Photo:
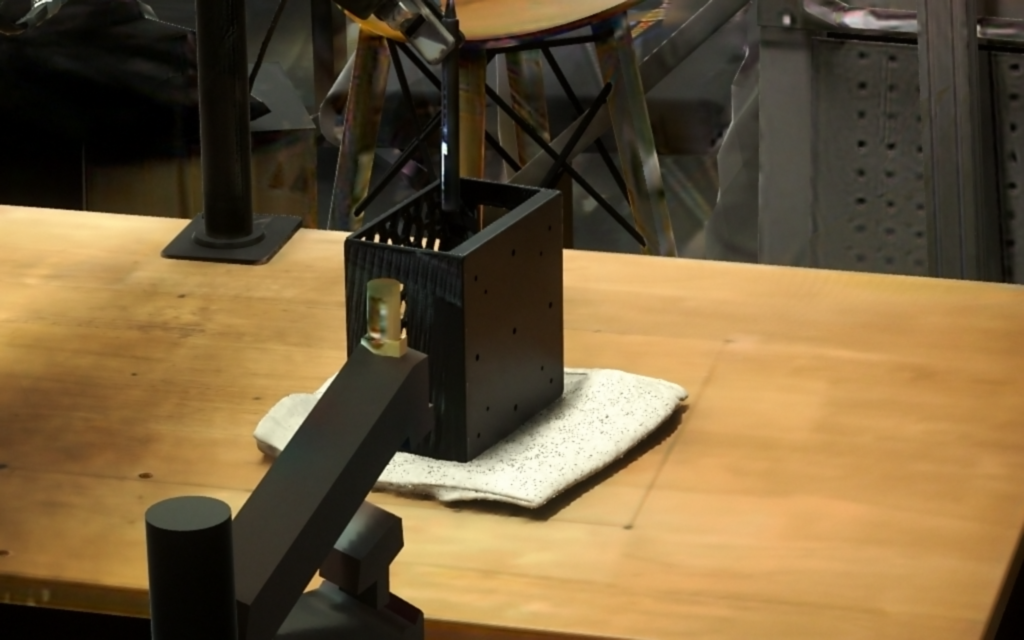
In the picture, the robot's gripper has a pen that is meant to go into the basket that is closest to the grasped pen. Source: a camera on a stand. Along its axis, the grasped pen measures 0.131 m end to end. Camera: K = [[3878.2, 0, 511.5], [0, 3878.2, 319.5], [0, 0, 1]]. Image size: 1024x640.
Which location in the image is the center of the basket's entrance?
(449, 214)
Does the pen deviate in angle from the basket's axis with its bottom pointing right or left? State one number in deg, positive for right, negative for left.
-1
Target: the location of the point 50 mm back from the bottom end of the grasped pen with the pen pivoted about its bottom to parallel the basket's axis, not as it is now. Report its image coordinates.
(449, 130)
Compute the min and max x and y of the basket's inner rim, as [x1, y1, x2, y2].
[352, 177, 542, 253]
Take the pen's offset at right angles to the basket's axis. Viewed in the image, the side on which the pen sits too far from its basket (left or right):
Right
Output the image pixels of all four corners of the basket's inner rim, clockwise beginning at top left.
(352, 238), (450, 177), (542, 190), (448, 253)
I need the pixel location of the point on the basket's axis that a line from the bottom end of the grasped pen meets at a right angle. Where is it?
(449, 212)
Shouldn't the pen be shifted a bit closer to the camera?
Yes
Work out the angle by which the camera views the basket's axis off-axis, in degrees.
71 degrees
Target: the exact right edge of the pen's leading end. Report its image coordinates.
(459, 210)
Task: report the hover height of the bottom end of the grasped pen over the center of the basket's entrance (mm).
1.1 mm
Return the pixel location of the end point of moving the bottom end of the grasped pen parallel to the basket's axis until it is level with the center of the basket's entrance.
(451, 212)
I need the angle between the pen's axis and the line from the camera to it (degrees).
80 degrees
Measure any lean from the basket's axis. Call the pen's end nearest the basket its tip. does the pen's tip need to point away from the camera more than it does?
yes
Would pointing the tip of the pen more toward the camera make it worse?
Yes
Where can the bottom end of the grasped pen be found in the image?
(450, 210)
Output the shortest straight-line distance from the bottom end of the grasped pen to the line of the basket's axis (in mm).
3.2 mm
